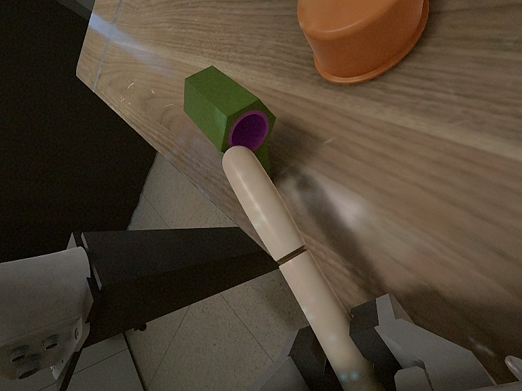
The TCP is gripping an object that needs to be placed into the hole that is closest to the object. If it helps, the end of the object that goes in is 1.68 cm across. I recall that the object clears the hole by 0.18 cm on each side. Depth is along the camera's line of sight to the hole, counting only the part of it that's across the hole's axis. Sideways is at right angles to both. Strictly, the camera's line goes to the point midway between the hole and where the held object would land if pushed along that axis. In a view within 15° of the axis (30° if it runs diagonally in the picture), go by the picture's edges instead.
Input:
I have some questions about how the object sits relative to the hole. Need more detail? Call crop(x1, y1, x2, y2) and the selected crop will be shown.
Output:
crop(150, 80, 350, 280)
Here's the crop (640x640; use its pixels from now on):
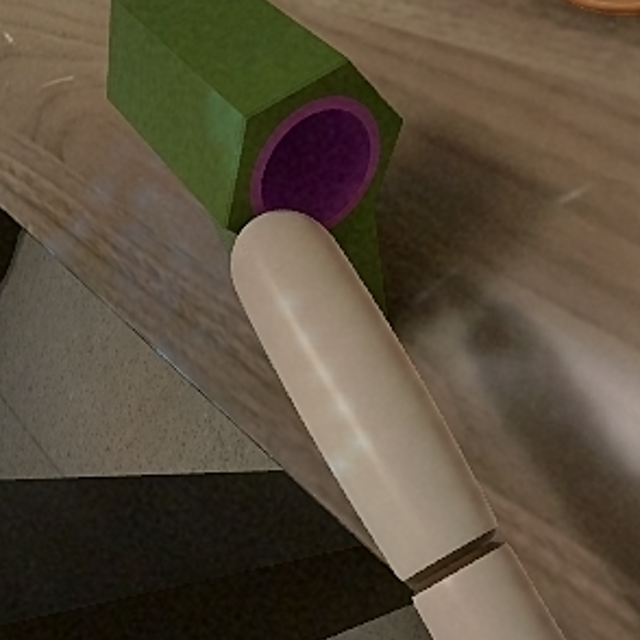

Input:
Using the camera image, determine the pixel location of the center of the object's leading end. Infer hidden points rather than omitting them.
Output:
(262, 226)

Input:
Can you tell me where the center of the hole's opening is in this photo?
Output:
(318, 173)

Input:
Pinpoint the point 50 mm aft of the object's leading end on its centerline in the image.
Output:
(431, 521)

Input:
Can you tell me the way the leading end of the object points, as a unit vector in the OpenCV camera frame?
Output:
[-0.47, -0.82, 0.33]

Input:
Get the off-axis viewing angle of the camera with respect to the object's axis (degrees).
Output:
55°

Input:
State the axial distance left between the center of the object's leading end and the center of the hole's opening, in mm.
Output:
1.9 mm

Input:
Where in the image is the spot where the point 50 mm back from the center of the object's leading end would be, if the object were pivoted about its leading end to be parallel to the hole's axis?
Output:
(490, 464)

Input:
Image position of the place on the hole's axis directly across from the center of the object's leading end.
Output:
(325, 179)

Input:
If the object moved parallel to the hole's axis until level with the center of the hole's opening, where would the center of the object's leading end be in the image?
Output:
(256, 219)

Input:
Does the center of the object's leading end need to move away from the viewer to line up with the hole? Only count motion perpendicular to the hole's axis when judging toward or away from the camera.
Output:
yes

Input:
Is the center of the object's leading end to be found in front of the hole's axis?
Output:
yes

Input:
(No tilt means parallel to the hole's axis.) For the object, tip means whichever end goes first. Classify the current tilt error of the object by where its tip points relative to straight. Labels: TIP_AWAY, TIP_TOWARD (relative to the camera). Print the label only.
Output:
TIP_TOWARD

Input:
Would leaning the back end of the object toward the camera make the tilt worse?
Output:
No
